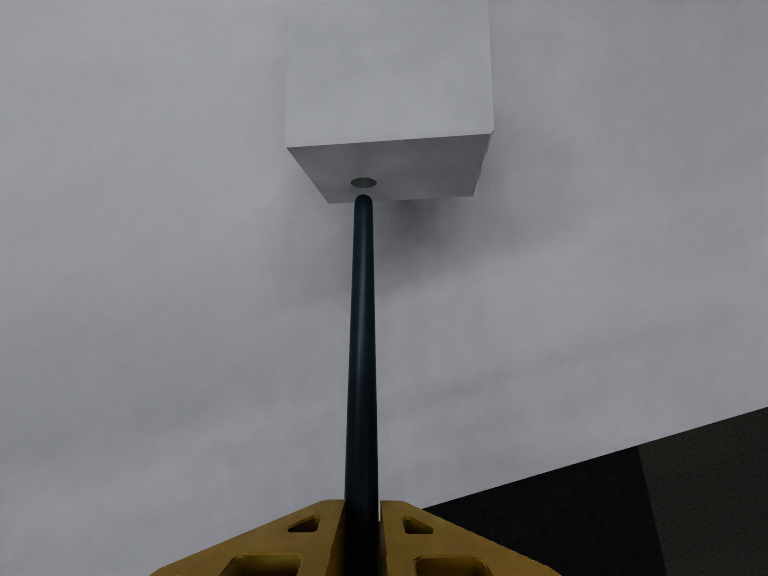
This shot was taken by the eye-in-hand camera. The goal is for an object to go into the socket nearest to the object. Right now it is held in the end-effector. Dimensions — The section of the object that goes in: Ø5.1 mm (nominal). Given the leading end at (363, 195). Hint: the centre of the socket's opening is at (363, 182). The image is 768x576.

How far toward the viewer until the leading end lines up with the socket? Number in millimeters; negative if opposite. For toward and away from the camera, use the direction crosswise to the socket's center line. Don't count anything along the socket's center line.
2
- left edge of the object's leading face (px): (354, 195)
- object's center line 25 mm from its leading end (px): (362, 296)
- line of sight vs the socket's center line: 67 degrees
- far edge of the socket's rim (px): (363, 188)

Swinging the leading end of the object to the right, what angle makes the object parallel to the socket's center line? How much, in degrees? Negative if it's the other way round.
0
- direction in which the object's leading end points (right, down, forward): [0.00, -0.98, 0.18]
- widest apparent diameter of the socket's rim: 26 px
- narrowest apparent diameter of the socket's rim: 11 px
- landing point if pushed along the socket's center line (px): (363, 186)
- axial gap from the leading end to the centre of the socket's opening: 2 mm

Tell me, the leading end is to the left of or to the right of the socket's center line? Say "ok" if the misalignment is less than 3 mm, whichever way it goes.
ok

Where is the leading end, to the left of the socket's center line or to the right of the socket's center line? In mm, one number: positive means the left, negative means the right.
0
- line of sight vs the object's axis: 67 degrees
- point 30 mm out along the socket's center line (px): (363, 308)

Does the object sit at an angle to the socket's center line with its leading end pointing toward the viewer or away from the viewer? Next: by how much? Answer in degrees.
2 degrees away
